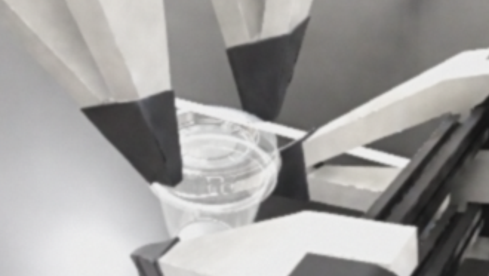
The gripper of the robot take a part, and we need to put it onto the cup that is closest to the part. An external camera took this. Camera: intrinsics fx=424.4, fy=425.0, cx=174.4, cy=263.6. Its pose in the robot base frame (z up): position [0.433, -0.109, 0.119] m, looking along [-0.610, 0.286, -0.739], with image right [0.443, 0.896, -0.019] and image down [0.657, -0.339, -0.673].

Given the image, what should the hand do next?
Move the part 1.3 mm right and 2.0 mm toward the camera. Then slide it straight on.
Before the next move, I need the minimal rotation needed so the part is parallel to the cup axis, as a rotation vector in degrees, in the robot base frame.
[1, 1, 0]
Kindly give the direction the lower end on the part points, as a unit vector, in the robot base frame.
[0.02, -0.02, -1.00]
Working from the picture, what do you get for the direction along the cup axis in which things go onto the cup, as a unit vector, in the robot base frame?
[0.00, 0.00, -1.00]
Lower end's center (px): (207, 155)
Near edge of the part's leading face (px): (205, 200)
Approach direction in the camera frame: [0.02, 0.67, 0.74]
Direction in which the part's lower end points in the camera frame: [0.01, 0.69, 0.72]
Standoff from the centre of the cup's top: 3.4 mm
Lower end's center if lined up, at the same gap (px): (211, 159)
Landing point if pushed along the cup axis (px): (207, 164)
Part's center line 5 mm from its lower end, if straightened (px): (208, 142)
